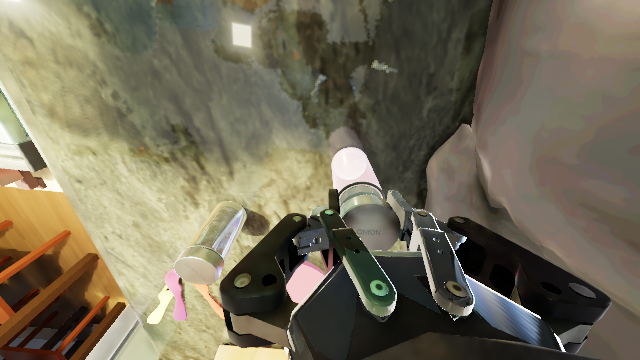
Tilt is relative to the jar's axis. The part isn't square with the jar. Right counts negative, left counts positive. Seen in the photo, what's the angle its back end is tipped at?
-3°
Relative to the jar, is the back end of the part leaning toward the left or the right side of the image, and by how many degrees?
Toward the right side, 3 degrees
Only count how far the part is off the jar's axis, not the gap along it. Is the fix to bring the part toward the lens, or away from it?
Away from the lens, 5.2 mm.
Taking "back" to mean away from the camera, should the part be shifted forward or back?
back
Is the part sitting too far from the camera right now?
No
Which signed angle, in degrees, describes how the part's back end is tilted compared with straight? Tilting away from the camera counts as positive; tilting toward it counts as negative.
-9°
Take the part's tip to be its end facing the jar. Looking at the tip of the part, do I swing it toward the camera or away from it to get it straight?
Toward
